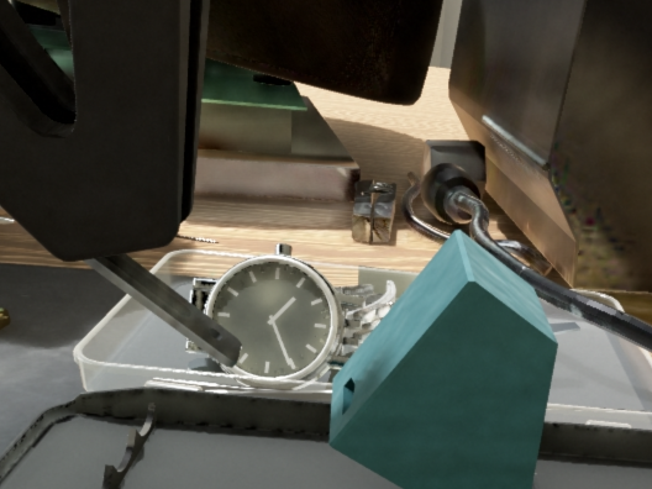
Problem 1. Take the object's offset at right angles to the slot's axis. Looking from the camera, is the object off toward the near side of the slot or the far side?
Far side

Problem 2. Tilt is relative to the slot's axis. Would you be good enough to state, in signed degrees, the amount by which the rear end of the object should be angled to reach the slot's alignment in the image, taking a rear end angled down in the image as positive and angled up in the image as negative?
+6°

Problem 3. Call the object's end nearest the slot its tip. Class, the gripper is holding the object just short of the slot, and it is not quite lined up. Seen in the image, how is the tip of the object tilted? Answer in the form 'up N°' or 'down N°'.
down 6°

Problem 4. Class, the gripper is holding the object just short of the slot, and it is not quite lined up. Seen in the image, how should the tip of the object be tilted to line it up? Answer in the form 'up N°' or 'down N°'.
up 6°

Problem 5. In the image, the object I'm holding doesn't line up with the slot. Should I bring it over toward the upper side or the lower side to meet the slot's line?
upper
